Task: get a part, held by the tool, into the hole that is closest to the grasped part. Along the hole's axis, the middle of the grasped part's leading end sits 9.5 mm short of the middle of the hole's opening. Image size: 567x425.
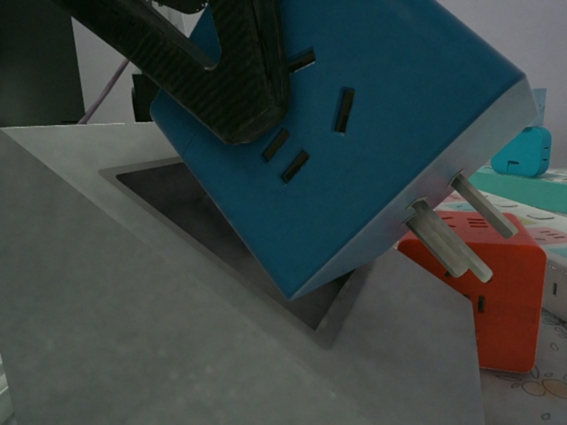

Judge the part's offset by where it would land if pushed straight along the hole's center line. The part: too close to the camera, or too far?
Too close
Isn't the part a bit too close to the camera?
Yes
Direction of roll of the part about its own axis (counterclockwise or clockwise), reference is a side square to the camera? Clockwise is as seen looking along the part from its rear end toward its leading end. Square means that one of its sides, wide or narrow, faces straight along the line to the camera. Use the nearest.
Clockwise
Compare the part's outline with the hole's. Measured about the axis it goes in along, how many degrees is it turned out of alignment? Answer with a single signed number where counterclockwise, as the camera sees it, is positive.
-13 degrees
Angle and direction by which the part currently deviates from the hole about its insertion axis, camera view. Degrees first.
13° clockwise
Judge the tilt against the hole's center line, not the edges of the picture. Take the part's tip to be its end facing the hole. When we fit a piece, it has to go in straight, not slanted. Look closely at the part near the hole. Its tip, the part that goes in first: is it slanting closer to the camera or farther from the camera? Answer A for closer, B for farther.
B
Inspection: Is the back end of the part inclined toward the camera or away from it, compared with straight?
The back end is inclined 6° toward the camera.
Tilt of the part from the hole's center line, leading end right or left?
Left
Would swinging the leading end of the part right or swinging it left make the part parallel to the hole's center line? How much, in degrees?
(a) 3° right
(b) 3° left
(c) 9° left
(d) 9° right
d
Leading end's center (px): (276, 195)
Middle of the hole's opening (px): (265, 218)
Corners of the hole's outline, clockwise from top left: (111, 175), (234, 152), (371, 248), (320, 335)
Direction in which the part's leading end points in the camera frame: [-0.59, 0.67, 0.46]
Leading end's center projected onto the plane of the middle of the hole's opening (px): (261, 221)
